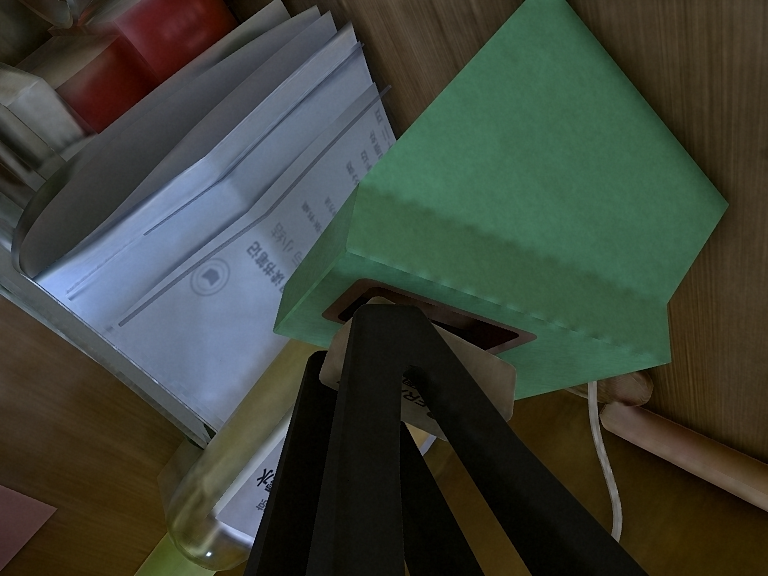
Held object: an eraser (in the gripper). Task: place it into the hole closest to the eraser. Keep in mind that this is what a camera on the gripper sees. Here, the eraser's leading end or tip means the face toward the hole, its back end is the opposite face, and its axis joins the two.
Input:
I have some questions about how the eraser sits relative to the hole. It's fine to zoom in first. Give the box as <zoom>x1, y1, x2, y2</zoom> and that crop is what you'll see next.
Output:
<zoom>260, 170, 590, 500</zoom>
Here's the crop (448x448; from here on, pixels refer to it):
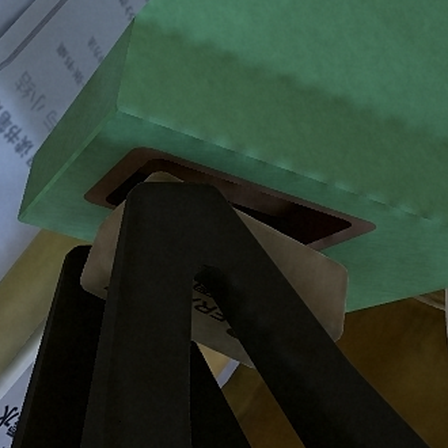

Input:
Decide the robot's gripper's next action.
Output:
Tilt the eraser's back end 5° to the right and 12° away from the viewer, pivoting on its leading end. Move the eraser 3.0 mm away from the viewer. Then guide it straight in.

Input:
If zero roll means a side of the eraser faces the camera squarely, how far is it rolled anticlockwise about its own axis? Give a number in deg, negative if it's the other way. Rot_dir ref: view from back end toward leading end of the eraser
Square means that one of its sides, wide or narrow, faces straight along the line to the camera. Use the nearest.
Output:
-25

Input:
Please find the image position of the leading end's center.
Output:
(221, 244)

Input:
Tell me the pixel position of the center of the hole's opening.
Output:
(224, 212)

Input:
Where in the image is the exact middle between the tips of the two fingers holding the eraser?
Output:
(135, 217)

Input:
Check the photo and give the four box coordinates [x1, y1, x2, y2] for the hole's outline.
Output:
[101, 155, 357, 255]

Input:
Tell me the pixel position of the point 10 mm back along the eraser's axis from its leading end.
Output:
(209, 294)

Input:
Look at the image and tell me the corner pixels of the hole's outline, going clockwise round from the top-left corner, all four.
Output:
(101, 201), (154, 155), (357, 224), (279, 255)

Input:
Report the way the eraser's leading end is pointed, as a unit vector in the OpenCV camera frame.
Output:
[0.24, -0.77, 0.59]

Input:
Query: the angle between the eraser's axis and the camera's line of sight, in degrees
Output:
59

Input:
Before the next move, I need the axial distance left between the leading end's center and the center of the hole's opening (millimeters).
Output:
7.2

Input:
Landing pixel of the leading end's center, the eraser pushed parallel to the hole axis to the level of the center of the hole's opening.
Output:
(226, 206)

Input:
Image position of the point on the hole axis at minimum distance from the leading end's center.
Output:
(220, 249)

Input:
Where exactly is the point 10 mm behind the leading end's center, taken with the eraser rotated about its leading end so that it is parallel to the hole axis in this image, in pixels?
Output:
(214, 299)
